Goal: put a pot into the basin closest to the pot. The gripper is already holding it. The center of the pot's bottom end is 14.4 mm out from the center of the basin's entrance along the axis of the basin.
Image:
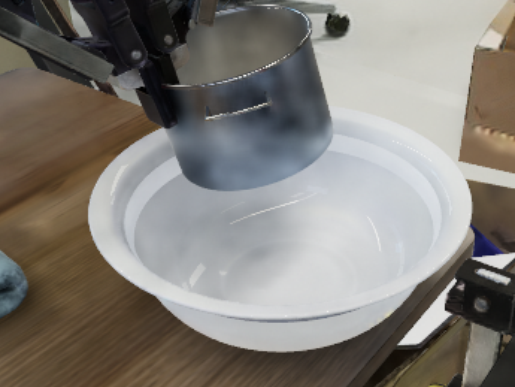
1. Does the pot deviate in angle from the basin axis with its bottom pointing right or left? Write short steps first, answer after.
Bottom at (258, 146)
50 mm back along its center line: (233, 69)
If it were straight, that would be at (253, 66)
The difference has a component of 20.8 px left
At about 1.88 px/mm, that's 20.8 / 1.88 = 11.1 mm
Its tail end leans asin(11.1 / 50) = 13° that way, so its bottom points right
Answer: right

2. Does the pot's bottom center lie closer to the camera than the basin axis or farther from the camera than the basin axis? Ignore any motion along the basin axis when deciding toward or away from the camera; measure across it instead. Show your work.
Bottom at (258, 146), basin at (290, 193)
Gap along the axis ≈ 14.4 mm
Pushed straight in, it lands at (259, 167)
Its miss has a component of 27.0 px farther from the camera
Scale that way ≈ 0.94 px/mm
Offset = 27.0 / 0.94 = 28.7 mm
Answer: farther
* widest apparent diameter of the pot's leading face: 158 px
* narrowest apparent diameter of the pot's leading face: 77 px
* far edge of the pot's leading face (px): (257, 109)
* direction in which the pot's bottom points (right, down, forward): [0.15, 0.80, 0.58]
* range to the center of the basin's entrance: 47.9 cm
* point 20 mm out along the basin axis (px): (289, 163)
